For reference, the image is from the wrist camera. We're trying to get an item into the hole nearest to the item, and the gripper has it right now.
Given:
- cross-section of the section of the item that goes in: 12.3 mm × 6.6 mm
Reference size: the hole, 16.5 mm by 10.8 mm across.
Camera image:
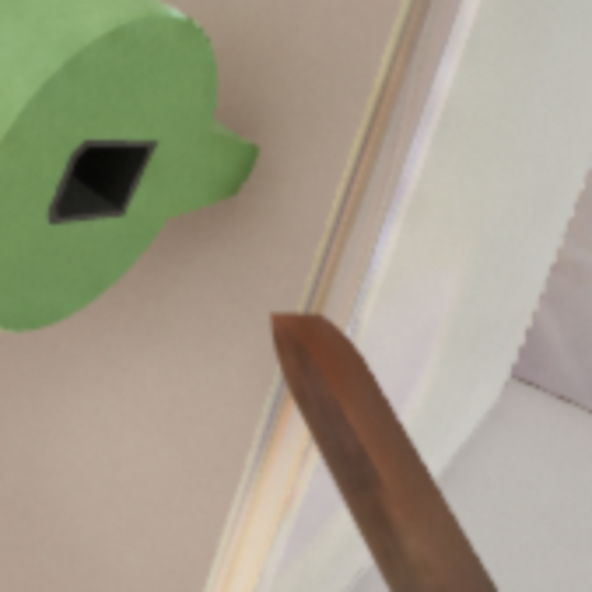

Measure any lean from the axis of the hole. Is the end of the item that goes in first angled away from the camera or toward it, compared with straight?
away
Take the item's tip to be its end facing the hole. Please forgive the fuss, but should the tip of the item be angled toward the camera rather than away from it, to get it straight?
Yes
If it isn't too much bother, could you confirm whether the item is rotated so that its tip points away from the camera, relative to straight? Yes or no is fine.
Yes
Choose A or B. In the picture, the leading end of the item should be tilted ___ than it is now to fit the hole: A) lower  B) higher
A
